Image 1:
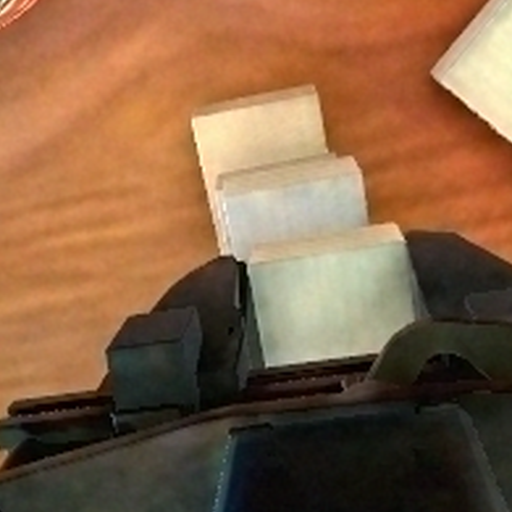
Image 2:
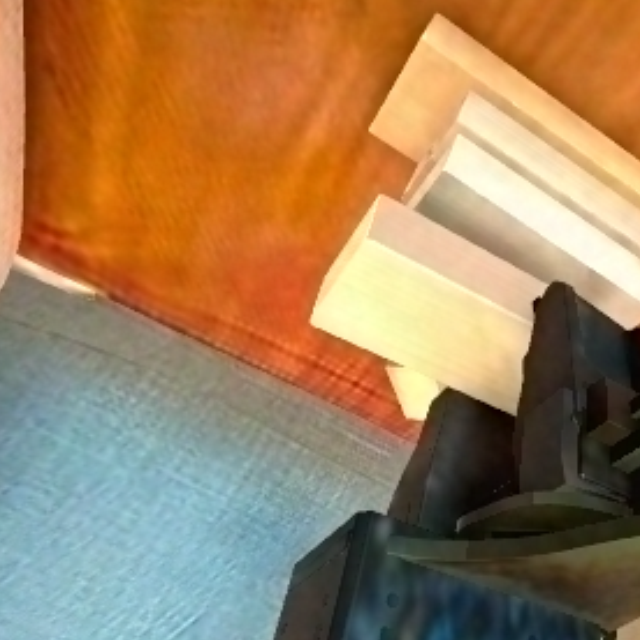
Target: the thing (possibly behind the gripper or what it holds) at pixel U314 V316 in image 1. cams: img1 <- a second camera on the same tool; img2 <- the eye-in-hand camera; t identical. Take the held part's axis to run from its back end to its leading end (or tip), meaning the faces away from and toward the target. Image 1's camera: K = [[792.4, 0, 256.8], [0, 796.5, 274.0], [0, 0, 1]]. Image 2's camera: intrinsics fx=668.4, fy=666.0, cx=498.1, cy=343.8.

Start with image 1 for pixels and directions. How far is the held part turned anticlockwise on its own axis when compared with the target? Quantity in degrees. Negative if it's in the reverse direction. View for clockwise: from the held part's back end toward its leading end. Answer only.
0

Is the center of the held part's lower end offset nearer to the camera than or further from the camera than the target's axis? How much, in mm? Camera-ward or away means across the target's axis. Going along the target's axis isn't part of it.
Further, 9 mm

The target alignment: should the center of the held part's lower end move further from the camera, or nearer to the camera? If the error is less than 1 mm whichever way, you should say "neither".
Nearer

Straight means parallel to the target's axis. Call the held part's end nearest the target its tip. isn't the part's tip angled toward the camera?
no

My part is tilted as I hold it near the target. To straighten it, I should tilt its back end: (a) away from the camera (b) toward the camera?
a
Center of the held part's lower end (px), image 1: (344, 371)
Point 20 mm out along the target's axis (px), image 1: (321, 360)
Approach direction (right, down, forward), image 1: [-0.01, -0.38, 0.93]
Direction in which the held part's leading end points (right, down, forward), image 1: [0.06, -0.29, 0.95]
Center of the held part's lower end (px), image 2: (470, 299)
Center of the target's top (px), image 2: (520, 280)
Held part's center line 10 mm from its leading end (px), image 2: (466, 330)
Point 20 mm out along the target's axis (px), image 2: (505, 340)
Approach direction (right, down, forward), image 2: [0.19, -0.73, 0.65]
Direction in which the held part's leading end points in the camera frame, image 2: [0.07, -0.75, 0.66]
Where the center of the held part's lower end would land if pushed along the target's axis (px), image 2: (479, 271)
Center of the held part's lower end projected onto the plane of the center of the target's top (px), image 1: (340, 349)
